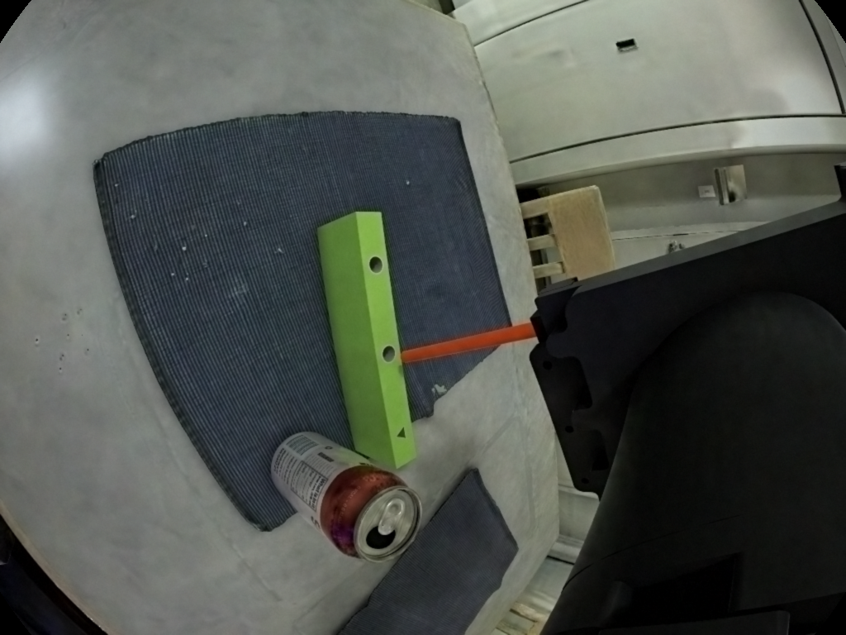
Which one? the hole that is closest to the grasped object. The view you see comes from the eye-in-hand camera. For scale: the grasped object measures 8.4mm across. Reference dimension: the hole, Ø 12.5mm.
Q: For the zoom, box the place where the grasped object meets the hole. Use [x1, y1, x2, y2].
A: [350, 320, 450, 420]
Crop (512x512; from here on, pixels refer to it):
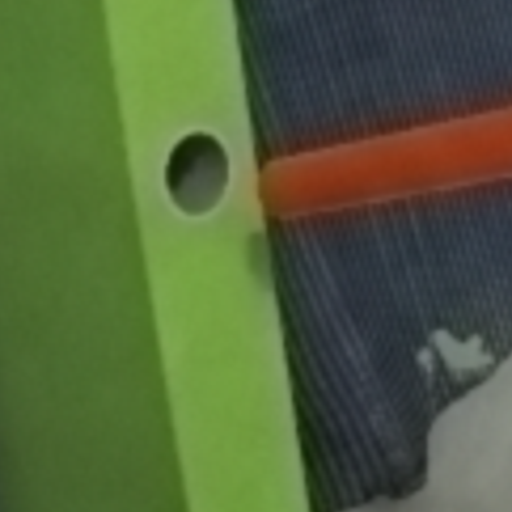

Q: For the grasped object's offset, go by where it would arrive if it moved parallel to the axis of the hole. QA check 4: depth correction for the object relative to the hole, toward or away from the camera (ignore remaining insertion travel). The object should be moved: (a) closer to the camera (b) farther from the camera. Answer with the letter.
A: b

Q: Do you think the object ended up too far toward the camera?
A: Yes

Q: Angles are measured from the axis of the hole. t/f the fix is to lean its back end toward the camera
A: false

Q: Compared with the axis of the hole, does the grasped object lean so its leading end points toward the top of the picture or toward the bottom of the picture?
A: down

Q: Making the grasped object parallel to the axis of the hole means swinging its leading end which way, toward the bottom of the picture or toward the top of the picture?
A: up
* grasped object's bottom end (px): [278, 189]
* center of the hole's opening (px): [197, 173]
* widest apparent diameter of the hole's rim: 82 px
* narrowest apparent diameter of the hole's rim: 62 px
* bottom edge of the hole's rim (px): [193, 214]
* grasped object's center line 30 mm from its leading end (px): [424, 159]
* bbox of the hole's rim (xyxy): [165, 132, 228, 214]
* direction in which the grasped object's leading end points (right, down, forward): [-0.68, 0.21, 0.71]
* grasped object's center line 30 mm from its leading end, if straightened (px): [434, 206]
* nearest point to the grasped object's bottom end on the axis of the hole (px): [287, 184]
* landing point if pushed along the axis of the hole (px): [189, 179]
